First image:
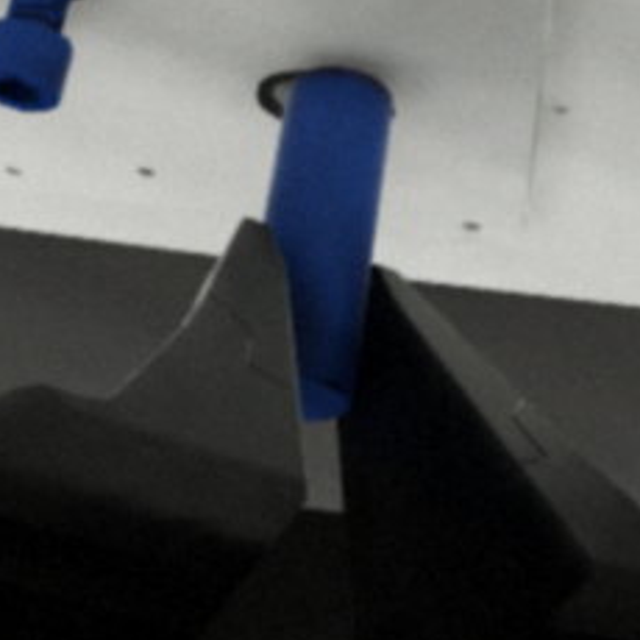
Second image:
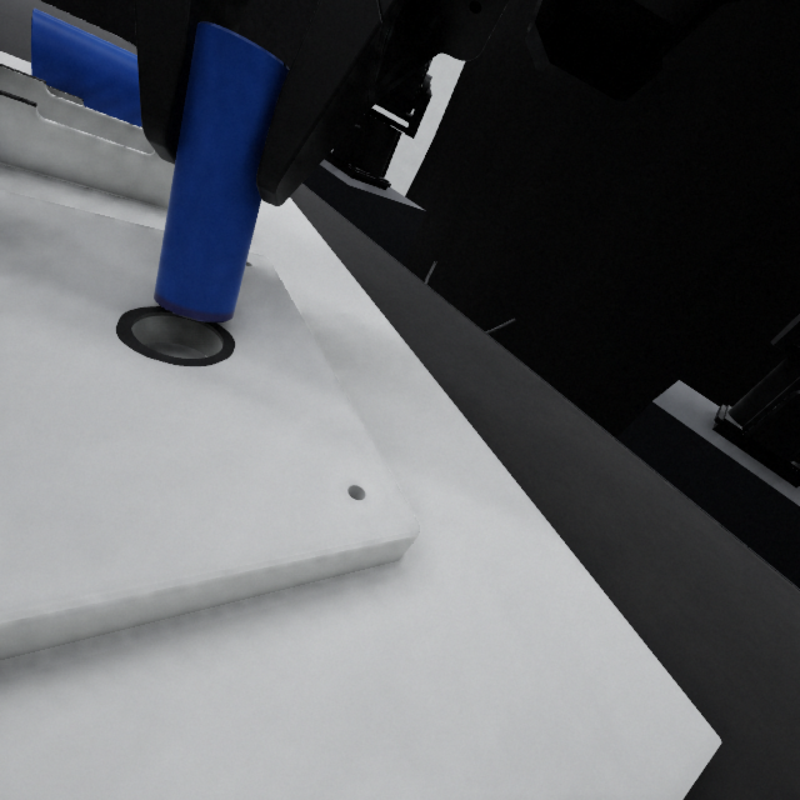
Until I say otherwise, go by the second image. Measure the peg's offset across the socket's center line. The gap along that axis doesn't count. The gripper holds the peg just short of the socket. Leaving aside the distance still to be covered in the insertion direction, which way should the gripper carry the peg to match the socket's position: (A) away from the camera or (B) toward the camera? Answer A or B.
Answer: B

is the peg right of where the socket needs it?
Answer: yes

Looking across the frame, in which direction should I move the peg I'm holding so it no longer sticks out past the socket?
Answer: To the left.

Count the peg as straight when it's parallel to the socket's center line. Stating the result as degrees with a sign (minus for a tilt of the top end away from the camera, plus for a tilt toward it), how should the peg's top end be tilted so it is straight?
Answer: +9.4°
